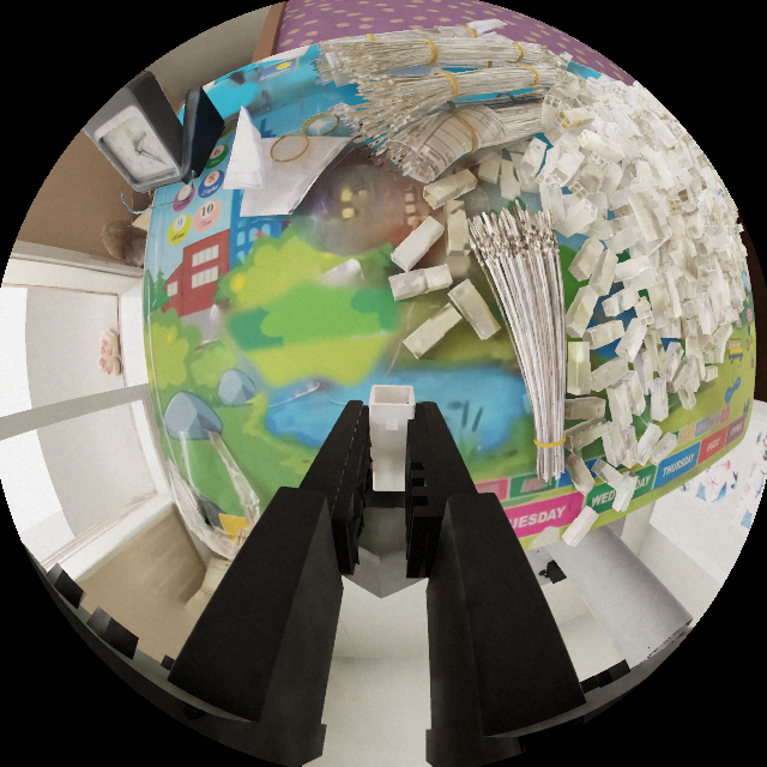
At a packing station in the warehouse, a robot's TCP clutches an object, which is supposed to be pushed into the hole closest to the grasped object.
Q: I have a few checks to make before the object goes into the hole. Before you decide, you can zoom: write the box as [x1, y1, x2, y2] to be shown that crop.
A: [270, 340, 480, 550]
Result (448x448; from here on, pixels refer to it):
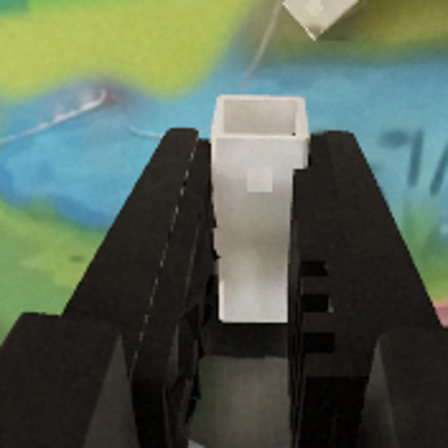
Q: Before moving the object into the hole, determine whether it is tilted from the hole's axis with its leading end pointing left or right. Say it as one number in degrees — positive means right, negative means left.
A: -1
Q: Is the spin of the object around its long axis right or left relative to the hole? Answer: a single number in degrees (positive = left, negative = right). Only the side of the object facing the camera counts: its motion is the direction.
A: -1
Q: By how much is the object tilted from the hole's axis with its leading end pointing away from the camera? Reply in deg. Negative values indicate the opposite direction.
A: 3
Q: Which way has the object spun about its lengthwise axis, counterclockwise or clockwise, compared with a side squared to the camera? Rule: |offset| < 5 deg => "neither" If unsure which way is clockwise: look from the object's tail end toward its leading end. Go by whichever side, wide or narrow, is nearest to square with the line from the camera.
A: neither
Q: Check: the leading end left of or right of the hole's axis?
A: Right
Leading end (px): (256, 297)
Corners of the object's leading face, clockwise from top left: (223, 273), (289, 274), (291, 322), (219, 321)
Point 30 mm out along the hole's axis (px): (241, 122)
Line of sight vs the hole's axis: 45 deg
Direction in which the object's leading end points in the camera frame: [0.00, 0.91, 0.42]
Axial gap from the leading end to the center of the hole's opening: 5.4 mm
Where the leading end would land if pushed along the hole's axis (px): (256, 326)
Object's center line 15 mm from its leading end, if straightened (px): (256, 199)
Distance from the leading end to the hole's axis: 1.6 mm
